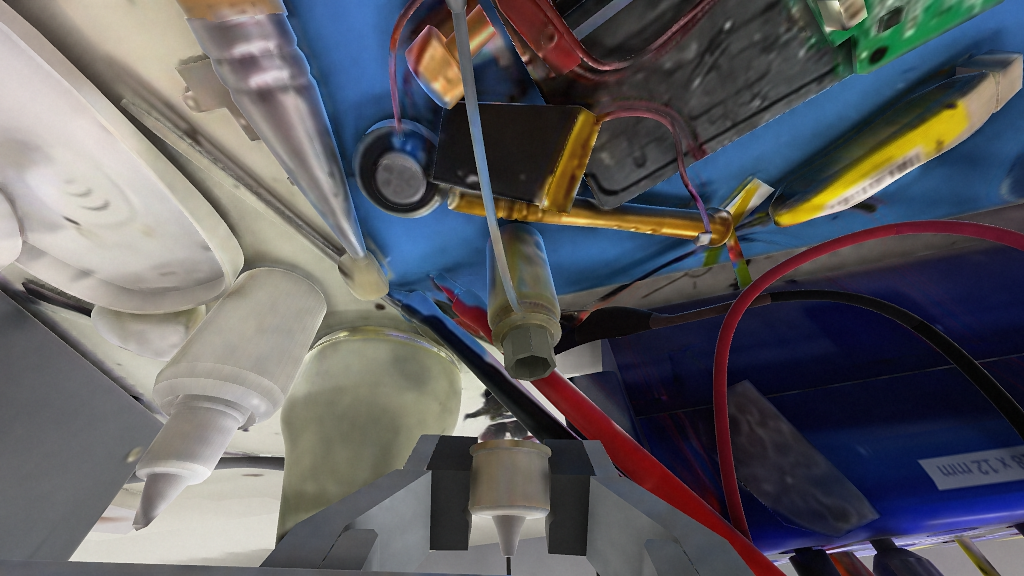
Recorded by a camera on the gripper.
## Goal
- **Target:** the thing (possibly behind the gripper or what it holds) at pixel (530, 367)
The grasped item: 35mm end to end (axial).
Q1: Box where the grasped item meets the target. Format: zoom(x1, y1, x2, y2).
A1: zoom(340, 216, 700, 576)
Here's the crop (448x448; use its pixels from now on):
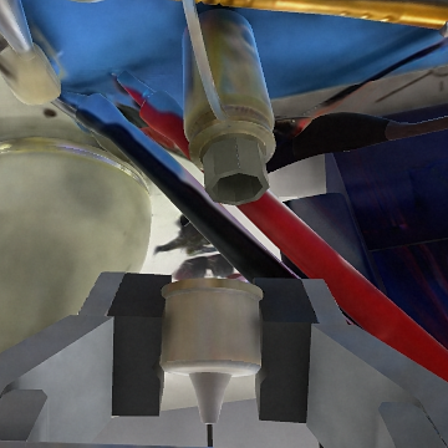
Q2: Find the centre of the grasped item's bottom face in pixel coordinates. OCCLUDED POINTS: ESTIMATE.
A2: (211, 292)
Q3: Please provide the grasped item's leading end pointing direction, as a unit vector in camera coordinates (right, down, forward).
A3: [0.02, -0.75, 0.66]
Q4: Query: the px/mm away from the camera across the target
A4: 2.7
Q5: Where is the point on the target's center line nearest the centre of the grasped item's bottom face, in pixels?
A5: (248, 270)
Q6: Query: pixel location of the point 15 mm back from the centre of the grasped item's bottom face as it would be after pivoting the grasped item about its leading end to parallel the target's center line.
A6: (217, 388)
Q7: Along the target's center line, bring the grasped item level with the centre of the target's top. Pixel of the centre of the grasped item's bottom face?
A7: (206, 212)
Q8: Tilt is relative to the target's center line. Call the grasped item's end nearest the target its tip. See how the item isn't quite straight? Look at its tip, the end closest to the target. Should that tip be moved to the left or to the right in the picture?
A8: Left
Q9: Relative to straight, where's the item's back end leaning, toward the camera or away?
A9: It's leaning away from the camera.
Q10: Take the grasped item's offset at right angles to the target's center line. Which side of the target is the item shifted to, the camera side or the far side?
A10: The far side, 8.7 mm.
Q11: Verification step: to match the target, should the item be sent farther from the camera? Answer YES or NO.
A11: NO
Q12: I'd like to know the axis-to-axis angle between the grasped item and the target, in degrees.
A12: 8 degrees
